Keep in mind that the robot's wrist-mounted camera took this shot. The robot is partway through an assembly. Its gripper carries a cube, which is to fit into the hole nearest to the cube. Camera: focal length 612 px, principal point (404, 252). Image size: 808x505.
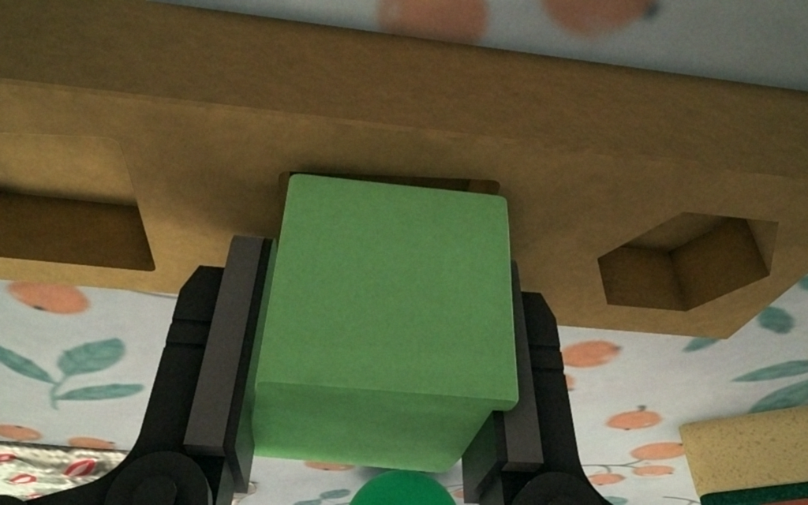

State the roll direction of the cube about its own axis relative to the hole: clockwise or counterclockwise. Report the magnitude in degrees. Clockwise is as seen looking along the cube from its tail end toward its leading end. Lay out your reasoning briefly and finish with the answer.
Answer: Across its leading end, its midline runs from (282, 223) to (472, 253)
Matched to the hole, that would run from (282, 229) to (475, 248)
So it's rolled about 5° clockwise
Answer: clockwise, 5 degrees

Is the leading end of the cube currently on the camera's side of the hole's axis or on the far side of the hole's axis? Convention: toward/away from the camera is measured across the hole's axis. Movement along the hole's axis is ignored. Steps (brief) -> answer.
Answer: Leading end at (380, 239), hole at (379, 237)
Gap along the axis ≈ 1.7 mm
Pushed straight in, it lands at (381, 232)
Its miss has a component of 5.4 px towards the camera
Scale that way ≈ 3.1 px/mm
Offset = 5.4 / 3.1 = 1.7 mm
Answer: camera's side

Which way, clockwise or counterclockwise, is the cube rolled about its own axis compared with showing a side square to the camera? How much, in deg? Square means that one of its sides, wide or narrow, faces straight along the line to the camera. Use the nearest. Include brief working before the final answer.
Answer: Across its leading end, its midline runs from (282, 223) to (472, 253)
Square to the camera, that would run from (283, 235) to (477, 243)
So it's rolled about 11° clockwise
Answer: clockwise, 11 degrees

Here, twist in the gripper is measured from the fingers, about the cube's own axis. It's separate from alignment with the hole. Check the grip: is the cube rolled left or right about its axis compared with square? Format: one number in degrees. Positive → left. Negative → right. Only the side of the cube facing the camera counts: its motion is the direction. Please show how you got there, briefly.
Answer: Across its leading end, its midline runs from (282, 223) to (472, 253)
Square in the fingers, that would run from (282, 230) to (476, 247)
So it's rolled about 7° right
Answer: -7

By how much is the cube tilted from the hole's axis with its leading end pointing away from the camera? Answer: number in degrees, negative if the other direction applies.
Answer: -1
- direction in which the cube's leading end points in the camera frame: [0.01, -0.82, 0.58]
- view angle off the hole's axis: 53 degrees
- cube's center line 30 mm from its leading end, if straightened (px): (376, 383)
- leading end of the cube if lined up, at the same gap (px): (379, 244)
